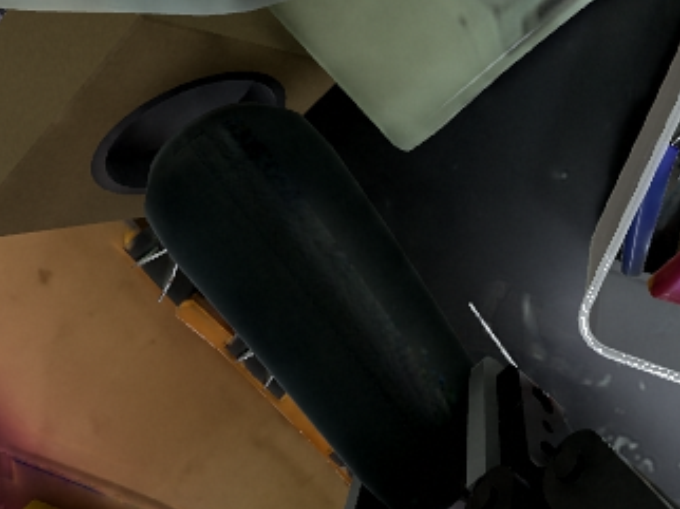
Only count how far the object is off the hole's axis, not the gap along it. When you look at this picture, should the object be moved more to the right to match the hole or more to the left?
left
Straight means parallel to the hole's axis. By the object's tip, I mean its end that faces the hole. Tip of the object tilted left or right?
Left
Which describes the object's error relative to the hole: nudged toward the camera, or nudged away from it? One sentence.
It's nudged toward the camera.
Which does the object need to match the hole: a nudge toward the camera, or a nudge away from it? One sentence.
It needs a nudge away from the camera.
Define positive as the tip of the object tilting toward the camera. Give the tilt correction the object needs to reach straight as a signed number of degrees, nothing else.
7
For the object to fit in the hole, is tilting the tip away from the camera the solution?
No
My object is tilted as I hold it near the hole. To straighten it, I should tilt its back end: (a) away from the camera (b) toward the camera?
a
